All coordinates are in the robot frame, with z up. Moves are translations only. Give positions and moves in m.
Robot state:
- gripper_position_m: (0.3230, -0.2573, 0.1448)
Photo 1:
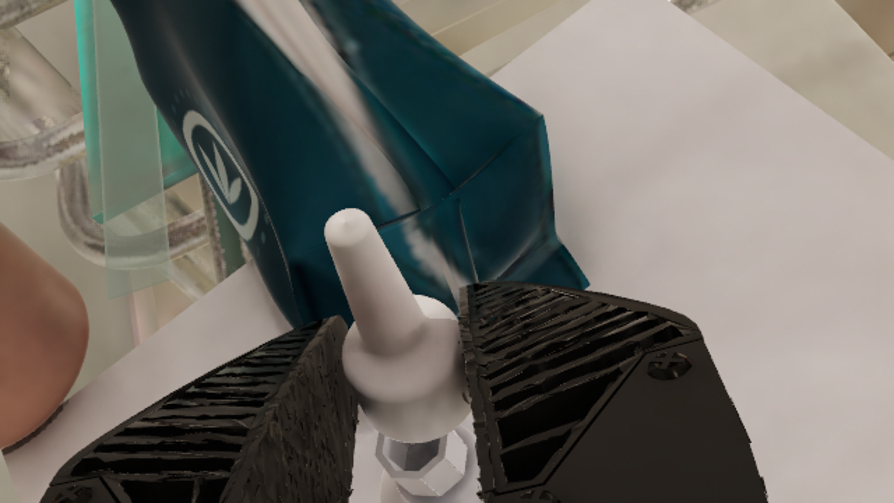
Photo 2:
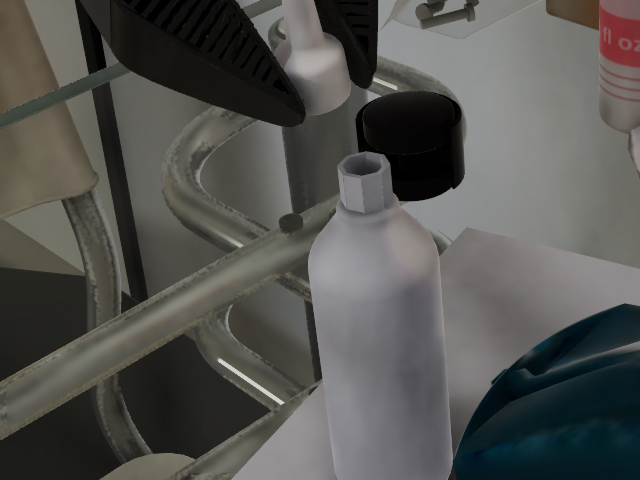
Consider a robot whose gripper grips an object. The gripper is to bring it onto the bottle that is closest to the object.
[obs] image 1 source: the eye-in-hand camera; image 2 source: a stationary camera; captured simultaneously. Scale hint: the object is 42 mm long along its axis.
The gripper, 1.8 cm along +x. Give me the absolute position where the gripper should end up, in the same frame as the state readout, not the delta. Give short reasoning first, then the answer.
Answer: Now at (0.3230, -0.2573, 0.1448)
Move by (0.0180, 0.0000, 0.0000)
x: 0.3230 + 0.0180 = 0.3410
y: -0.2573 + 0.0000 = -0.2573
z: 0.1448 + 0.0000 = 0.1448
Final answer: (0.3410, -0.2573, 0.1448)

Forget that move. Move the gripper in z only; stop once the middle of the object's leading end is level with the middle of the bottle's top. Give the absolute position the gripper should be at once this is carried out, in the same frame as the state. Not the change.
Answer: (0.3230, -0.2573, 0.1200)
